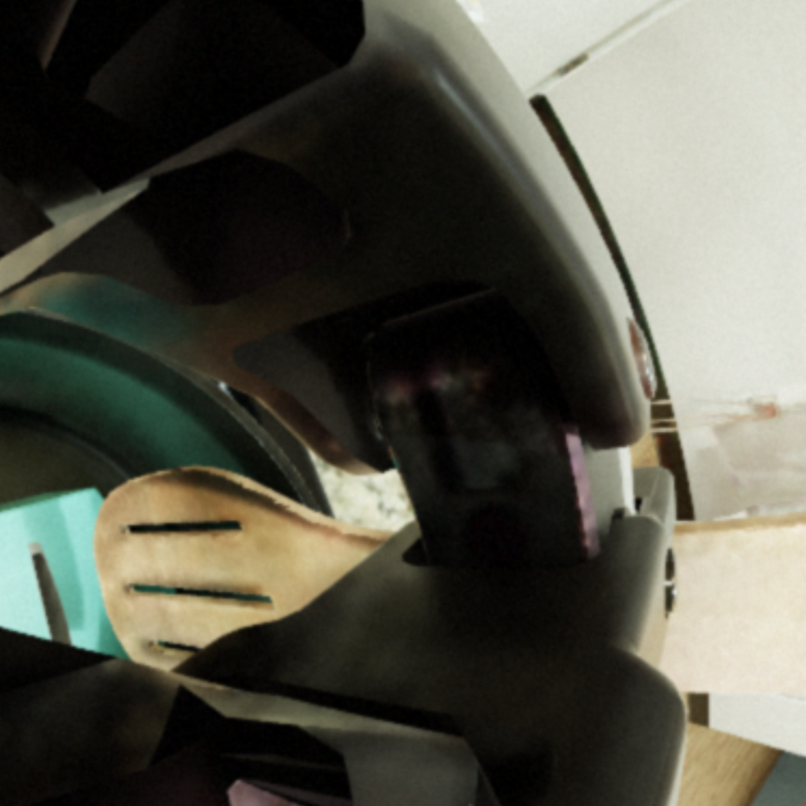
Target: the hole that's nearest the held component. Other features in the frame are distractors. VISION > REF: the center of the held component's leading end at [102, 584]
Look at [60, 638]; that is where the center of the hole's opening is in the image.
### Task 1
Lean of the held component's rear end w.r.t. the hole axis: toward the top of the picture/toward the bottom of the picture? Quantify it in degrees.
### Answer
up, 1 deg
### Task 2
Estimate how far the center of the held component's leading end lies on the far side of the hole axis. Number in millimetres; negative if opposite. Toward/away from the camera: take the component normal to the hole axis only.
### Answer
3
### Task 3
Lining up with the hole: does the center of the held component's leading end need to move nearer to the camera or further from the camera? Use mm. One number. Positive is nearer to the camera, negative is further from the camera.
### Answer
3
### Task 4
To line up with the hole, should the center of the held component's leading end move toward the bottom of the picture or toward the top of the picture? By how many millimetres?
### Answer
down, 18 mm
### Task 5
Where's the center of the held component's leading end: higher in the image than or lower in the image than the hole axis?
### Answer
higher
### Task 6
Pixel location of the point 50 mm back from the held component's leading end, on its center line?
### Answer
[232, 594]
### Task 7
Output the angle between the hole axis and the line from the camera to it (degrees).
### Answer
31 deg
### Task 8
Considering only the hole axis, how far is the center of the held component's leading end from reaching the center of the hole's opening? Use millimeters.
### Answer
12 mm
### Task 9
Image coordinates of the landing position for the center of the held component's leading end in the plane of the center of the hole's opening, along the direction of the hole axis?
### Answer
[79, 581]
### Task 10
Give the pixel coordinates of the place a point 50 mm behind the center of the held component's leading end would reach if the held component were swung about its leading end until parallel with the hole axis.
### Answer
[232, 599]
